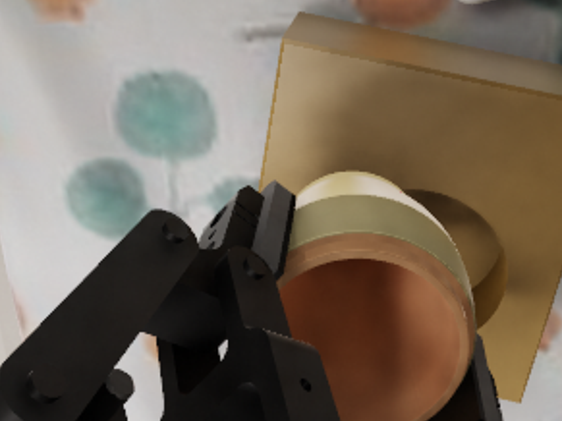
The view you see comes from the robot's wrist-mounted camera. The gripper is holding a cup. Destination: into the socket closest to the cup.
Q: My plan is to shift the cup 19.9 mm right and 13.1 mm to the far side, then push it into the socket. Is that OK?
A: Not yet. Tilt the cup's back end 7 degrees left and 3 degrees to the far side, pivoting on its leading end. Then make that move, and guide it straight in.
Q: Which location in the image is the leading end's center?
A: (351, 233)
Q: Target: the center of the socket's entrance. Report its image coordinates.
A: (413, 271)
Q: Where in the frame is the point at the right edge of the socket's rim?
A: (506, 285)
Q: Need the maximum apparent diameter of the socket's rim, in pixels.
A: 185
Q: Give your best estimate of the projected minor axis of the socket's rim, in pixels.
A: 157
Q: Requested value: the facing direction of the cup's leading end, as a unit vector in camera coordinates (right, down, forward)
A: [-0.01, -0.30, 0.95]
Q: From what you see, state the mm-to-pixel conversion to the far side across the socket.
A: 2.8
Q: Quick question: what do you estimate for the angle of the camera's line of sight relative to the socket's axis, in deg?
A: 33
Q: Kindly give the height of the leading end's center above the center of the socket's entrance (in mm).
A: 5.2
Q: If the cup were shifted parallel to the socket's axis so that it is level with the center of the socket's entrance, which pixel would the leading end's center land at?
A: (353, 224)
